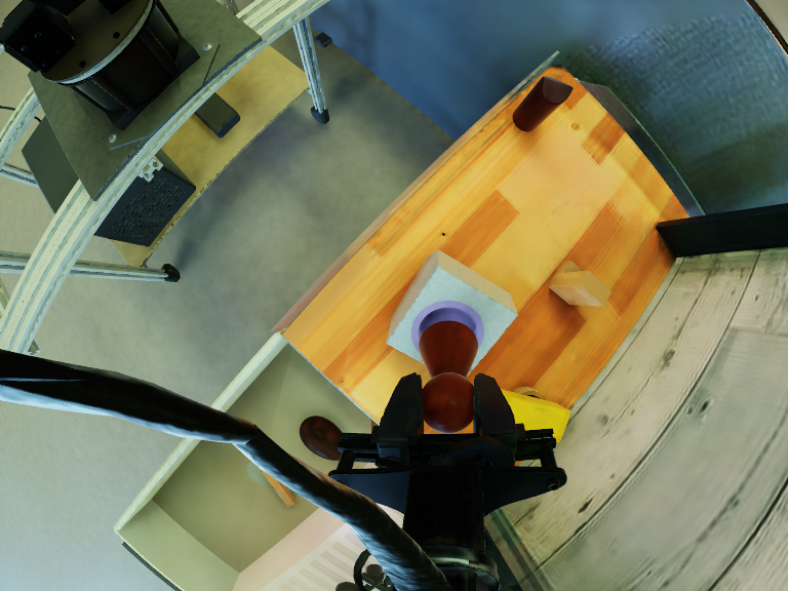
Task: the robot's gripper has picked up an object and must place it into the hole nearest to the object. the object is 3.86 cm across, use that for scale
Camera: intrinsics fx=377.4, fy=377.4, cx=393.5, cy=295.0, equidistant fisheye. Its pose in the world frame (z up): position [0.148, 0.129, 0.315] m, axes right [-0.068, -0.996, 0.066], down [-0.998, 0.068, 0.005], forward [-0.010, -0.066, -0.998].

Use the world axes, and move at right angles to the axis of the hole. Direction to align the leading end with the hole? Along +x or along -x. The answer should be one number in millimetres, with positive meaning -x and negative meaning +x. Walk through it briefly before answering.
Move right ≈ 0.0 mm, along [-0.01, -0.98, 0.20]
Move farther from the camera ≈ 3.5 mm, along [-0.92, -0.07, -0.39]
x: 0.0 × -0.01 + 3.5 × -0.92 = -3.2 mm
Answer: 3.2
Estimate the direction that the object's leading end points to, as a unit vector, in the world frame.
[0.39, -0.20, -0.90]
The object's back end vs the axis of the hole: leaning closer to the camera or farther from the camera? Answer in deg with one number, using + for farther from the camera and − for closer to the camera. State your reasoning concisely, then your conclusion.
If it were straight, the object would be seen about 32° from end-on
It's seen about 32° from end-on
Its back end leans 32 - 32 = 0°
Answer: 0
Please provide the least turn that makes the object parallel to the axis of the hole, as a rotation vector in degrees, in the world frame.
[1, 0, 0]
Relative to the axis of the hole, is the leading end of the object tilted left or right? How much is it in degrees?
1° right
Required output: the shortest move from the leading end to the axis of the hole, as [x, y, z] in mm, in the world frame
[-3.2, -0.2, -1.4]
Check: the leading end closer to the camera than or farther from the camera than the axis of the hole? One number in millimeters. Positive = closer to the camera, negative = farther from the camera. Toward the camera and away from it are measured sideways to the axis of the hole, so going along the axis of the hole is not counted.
3.5
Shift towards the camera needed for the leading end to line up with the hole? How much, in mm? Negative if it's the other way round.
-3.5
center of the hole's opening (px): (447, 333)
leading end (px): (448, 346)
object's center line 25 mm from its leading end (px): (448, 368)
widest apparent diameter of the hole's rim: 59 px
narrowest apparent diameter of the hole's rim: 51 px
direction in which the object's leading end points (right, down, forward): [0.12, -0.41, 0.90]
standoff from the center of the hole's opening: 21.9 mm
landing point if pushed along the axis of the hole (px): (447, 329)
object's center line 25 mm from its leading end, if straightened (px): (449, 368)
